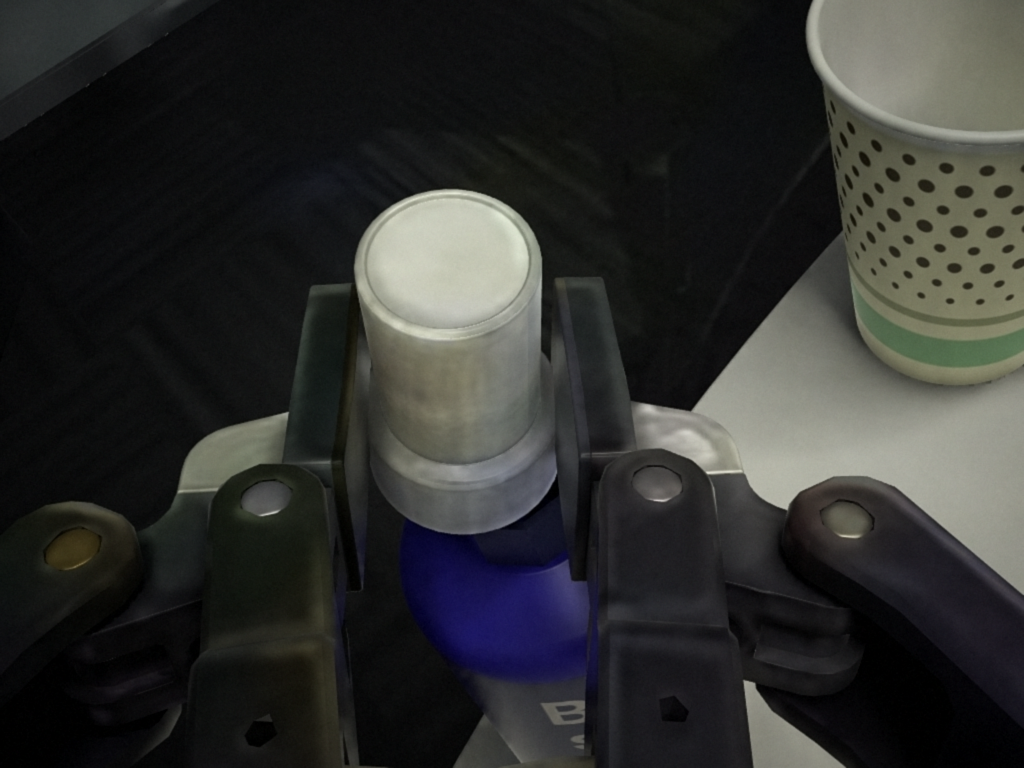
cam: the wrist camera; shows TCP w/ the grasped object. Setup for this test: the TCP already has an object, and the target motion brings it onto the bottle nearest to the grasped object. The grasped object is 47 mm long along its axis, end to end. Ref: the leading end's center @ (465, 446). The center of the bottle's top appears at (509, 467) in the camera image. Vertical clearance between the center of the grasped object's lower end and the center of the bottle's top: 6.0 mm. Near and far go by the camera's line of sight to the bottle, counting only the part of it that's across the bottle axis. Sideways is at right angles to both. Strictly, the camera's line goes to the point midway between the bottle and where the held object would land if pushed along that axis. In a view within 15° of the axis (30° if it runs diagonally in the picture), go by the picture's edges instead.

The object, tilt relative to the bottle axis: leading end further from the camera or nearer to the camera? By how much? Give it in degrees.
12° further
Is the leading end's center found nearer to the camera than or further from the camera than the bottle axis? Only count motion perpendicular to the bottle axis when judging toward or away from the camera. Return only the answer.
further
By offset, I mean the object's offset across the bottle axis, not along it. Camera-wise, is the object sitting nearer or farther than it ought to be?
farther
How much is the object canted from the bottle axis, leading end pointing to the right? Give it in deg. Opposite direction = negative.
-10
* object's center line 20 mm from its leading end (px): (459, 379)
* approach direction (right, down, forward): [0.24, 0.59, 0.77]
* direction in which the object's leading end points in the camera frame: [0.00, 0.51, 0.86]
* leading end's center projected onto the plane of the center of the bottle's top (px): (476, 468)
